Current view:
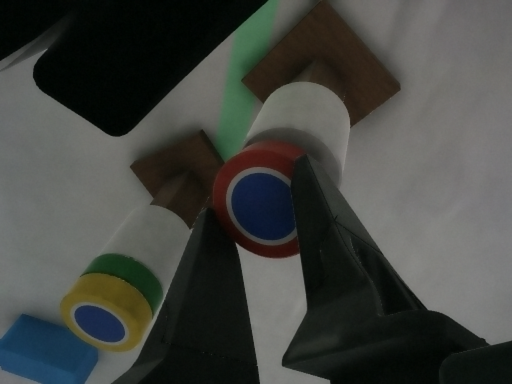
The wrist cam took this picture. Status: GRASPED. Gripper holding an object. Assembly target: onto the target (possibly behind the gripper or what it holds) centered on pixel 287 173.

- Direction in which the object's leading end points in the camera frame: [0.38, -0.37, 0.85]
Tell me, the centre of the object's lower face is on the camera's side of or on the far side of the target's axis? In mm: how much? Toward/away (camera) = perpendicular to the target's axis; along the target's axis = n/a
4.7 mm to the far side
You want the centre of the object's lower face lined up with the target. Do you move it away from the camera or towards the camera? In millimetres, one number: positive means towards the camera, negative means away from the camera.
4.7
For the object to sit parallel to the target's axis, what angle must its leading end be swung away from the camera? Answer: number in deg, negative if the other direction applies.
-8.4
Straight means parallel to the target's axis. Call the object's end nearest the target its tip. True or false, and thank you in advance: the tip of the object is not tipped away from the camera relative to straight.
False
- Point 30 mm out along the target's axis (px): (270, 223)
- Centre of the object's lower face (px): (277, 193)
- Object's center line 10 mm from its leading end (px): (267, 204)
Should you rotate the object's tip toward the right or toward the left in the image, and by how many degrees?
Toward the left, 11.6°
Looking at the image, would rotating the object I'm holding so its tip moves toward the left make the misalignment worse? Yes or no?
No
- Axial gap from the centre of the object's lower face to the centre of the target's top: 7.1 mm
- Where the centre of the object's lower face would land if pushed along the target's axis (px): (281, 182)
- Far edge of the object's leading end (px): (261, 236)
